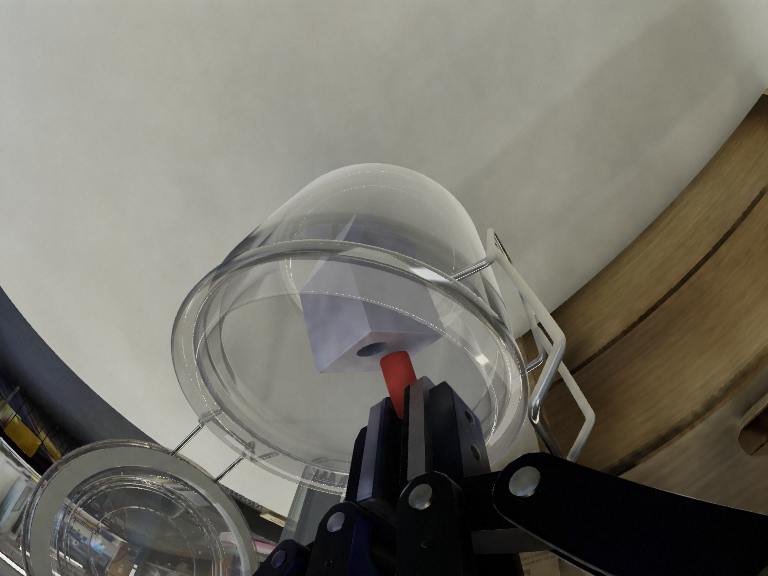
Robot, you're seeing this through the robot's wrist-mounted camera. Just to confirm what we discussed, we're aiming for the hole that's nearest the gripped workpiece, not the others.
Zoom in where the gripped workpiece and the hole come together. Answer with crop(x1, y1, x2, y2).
crop(330, 300, 440, 410)
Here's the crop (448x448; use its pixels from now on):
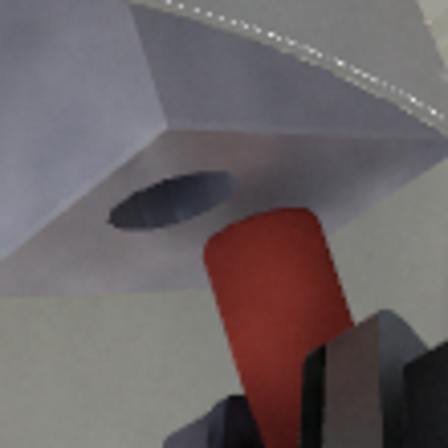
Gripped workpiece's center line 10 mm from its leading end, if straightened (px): (299, 350)
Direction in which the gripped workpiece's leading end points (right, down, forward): [-0.30, -0.83, 0.48]
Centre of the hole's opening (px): (173, 202)
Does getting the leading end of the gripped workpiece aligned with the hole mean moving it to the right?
No
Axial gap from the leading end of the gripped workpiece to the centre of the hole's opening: 0.0025 m
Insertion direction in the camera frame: [-0.30, -0.83, 0.48]
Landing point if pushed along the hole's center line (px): (247, 200)
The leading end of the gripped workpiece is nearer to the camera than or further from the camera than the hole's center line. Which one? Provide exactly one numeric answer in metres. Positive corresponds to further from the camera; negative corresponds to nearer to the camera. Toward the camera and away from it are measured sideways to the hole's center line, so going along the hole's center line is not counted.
0.0049
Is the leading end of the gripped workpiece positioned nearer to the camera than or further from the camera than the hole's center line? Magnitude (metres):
Further, 0.0049 m
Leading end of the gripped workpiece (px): (257, 229)
